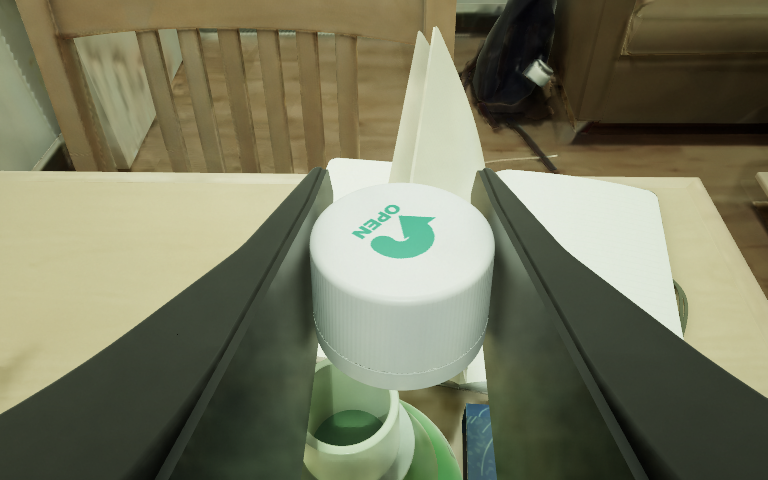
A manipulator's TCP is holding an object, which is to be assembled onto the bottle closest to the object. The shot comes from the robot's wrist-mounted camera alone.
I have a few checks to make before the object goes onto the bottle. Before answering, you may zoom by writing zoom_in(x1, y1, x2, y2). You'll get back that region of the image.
zoom_in(250, 140, 590, 480)
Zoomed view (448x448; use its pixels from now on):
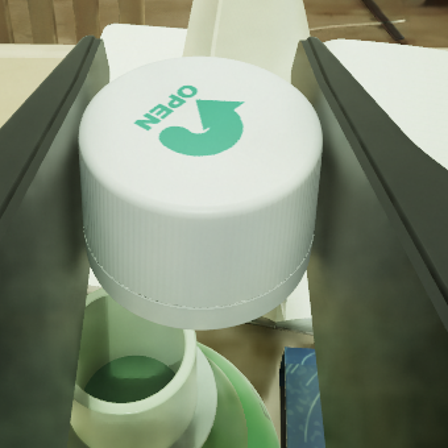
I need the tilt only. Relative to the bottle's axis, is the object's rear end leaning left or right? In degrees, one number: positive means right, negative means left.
+1.2
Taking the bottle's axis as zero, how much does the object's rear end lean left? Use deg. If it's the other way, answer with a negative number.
-1.2
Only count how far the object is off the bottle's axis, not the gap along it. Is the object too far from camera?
No
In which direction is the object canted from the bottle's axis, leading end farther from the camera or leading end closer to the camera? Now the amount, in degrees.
4.7° closer
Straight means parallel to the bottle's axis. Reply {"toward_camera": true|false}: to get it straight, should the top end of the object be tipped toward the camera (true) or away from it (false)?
{"toward_camera": true}
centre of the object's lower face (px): (198, 235)
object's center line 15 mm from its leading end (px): (199, 156)
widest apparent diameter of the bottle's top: 146 px
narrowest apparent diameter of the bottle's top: 131 px
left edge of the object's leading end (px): (86, 243)
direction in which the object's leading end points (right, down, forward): [0.01, 0.76, 0.65]
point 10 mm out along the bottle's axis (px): (120, 313)
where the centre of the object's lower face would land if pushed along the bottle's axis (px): (198, 355)
